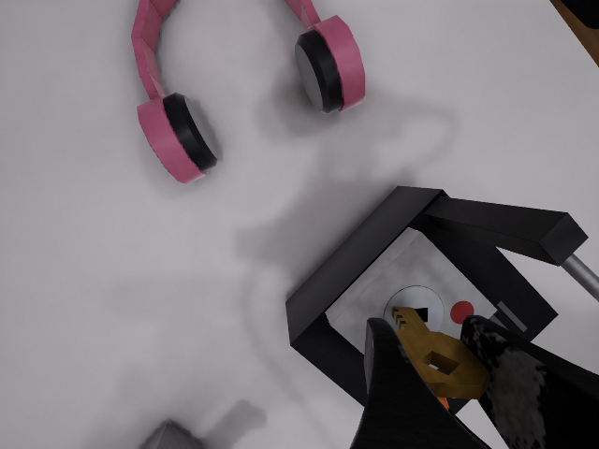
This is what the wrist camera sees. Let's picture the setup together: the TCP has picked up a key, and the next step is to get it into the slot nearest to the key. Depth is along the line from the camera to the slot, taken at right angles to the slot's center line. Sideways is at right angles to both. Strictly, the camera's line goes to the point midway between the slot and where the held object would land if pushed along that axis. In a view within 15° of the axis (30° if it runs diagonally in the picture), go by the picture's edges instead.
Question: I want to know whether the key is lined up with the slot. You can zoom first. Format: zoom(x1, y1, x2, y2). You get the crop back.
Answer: zoom(340, 280, 450, 390)
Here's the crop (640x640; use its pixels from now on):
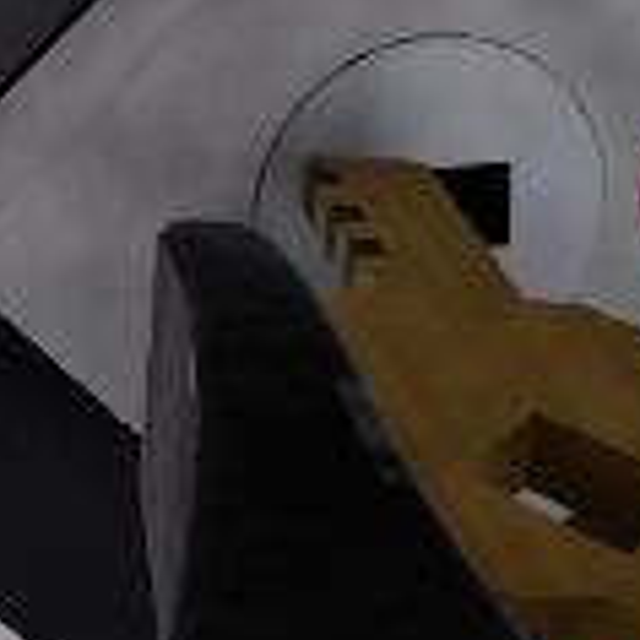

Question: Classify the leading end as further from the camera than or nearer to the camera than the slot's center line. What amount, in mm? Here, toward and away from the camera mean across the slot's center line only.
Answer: nearer, 9 mm

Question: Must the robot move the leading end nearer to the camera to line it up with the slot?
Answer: no

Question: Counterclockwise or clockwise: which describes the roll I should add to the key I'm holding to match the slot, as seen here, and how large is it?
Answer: Counterclockwise, 5°.

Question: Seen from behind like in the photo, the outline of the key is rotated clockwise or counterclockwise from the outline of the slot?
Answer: clockwise

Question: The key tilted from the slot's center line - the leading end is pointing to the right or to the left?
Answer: right

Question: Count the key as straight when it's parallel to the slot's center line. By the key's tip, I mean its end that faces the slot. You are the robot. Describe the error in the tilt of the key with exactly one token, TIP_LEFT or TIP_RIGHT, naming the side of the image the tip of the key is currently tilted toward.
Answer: TIP_RIGHT

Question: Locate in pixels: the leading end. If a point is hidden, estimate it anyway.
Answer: (351, 166)

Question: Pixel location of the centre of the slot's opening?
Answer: (431, 210)

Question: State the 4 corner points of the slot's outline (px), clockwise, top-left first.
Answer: (360, 180), (503, 169), (501, 239), (359, 250)

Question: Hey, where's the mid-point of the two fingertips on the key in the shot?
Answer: (483, 353)

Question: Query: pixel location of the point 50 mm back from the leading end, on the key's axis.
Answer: (620, 592)

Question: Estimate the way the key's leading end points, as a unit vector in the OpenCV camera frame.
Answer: [0.04, -0.18, 0.98]

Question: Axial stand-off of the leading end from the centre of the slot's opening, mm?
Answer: 2 mm

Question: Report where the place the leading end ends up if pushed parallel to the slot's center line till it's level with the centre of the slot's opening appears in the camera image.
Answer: (343, 158)
